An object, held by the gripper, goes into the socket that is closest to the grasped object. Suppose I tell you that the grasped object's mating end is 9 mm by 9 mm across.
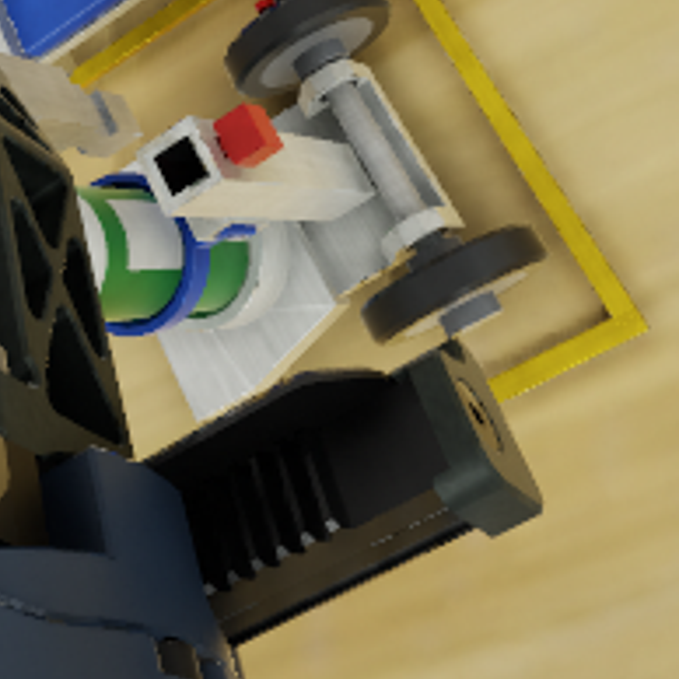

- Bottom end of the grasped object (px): (122, 128)
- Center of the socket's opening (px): (177, 165)
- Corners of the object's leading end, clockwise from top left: (100, 121), (129, 102), (145, 134), (116, 154)
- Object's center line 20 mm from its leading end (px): (77, 119)
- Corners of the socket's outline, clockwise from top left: (147, 156), (185, 130), (208, 175), (168, 200)
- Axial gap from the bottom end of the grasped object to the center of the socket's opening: 17.3 mm
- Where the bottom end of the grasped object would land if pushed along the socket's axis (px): (164, 134)
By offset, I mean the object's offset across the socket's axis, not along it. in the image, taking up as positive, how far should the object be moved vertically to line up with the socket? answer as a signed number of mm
-5.9 mm
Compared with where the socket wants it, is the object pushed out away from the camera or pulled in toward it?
Pushed out
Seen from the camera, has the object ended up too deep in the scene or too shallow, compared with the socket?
Too deep
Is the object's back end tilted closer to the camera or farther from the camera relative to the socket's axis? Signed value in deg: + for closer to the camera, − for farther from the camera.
5
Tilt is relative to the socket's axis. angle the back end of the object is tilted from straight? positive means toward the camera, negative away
+5°
